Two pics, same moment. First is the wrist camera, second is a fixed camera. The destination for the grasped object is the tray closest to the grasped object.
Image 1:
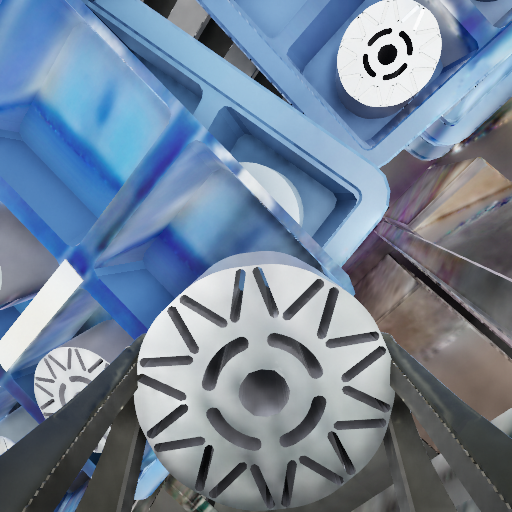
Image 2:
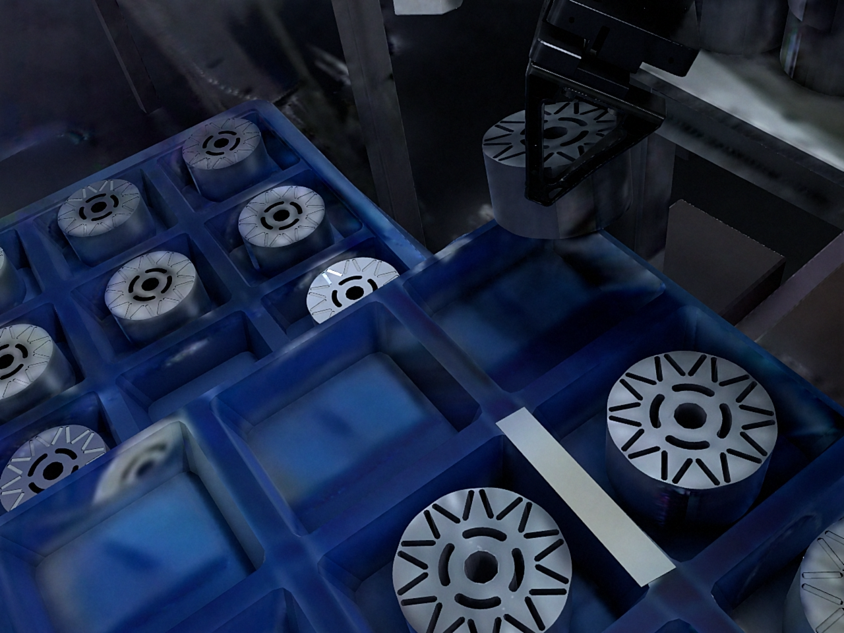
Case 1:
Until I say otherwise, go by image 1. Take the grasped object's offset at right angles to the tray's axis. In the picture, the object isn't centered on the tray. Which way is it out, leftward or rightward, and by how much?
Rightward, 35.5 mm
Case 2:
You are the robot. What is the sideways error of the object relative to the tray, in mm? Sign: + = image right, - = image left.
+35.5 mm
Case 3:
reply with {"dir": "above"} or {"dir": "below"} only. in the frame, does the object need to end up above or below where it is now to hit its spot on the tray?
{"dir": "above"}
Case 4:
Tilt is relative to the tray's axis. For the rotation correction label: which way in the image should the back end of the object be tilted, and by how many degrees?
Left, 13°
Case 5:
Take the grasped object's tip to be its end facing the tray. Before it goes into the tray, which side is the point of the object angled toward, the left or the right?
It's angled toward the left.
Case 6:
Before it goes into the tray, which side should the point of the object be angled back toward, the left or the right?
It should be angled back toward the right.
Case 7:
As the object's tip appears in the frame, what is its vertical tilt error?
Tip tilted down
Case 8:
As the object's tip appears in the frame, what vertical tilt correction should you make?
Tip tilted up
